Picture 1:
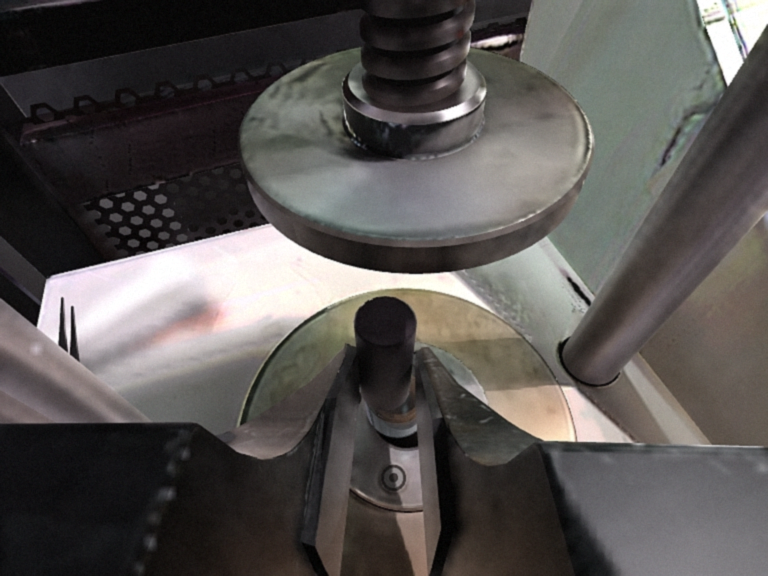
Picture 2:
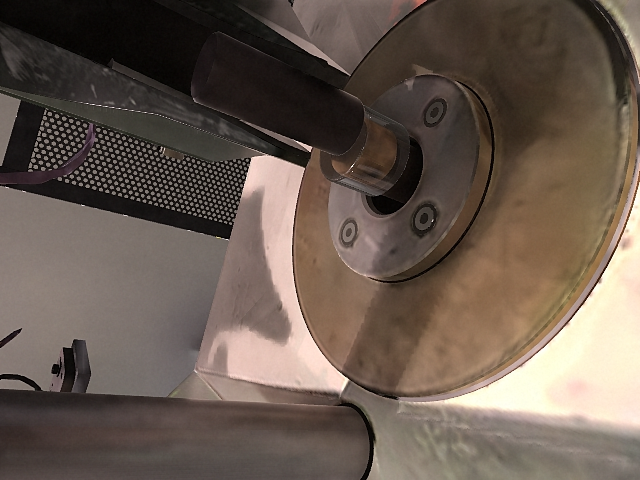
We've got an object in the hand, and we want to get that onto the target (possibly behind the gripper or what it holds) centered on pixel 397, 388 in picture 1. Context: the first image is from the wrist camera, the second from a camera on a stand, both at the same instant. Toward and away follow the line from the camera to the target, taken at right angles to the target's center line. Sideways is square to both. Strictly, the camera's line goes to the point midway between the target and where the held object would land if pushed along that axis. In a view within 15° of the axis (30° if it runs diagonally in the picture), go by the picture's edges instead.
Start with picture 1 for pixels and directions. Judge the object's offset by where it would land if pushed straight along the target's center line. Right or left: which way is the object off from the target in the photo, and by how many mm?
Left, 4.4 mm
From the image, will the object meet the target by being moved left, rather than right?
No
